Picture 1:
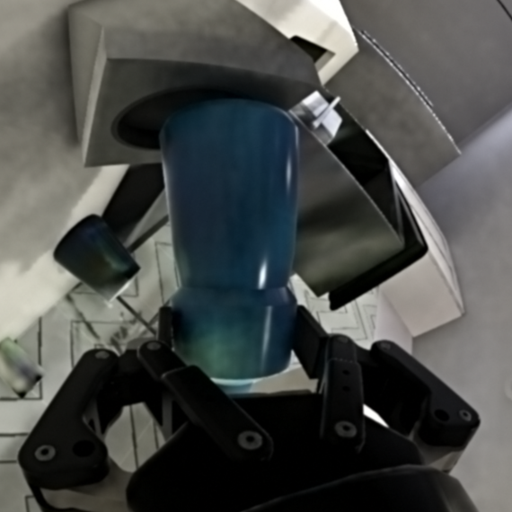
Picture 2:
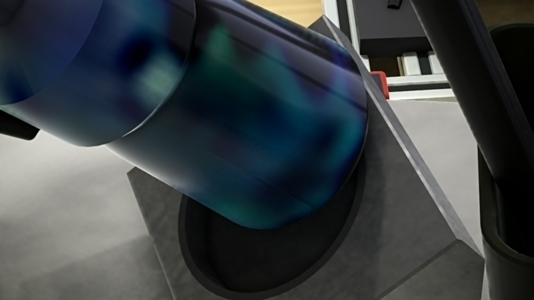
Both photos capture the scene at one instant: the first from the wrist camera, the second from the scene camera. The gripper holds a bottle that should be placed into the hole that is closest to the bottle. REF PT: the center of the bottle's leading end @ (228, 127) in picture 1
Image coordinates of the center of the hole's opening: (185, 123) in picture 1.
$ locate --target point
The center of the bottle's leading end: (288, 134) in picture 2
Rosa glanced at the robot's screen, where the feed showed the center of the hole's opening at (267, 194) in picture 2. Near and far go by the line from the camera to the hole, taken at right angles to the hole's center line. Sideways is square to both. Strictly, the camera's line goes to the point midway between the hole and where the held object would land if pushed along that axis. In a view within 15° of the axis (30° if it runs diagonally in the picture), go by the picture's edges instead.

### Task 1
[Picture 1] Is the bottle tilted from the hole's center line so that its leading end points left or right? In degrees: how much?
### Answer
8° right

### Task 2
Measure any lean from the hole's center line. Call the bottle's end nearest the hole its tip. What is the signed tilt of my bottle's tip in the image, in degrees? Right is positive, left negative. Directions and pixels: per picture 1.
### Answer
8°

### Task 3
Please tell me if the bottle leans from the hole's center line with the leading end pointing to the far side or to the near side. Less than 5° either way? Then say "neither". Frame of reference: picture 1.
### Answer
neither

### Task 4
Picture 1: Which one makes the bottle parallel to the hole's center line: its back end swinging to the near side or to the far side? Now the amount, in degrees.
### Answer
1° to the near side

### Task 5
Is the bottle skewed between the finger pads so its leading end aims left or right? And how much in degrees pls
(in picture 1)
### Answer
0°

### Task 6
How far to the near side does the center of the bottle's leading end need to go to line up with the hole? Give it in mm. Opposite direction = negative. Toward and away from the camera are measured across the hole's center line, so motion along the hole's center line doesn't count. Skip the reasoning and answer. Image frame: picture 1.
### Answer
-0.3

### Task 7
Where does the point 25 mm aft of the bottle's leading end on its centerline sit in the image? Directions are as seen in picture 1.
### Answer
(231, 171)

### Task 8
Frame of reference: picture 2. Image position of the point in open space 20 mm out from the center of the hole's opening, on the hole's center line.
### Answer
(235, 172)

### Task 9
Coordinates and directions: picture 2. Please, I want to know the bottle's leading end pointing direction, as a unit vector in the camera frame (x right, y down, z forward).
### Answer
[0.60, 0.29, 0.75]

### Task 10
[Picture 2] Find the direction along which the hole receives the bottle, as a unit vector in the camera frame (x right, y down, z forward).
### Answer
[0.55, 0.41, 0.73]

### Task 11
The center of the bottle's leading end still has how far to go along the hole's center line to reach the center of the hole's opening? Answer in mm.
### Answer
6.5 mm

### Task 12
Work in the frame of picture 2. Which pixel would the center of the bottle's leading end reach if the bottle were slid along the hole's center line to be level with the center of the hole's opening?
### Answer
(298, 141)

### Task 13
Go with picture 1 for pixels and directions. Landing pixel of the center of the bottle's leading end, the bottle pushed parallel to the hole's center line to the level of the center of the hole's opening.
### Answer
(226, 116)
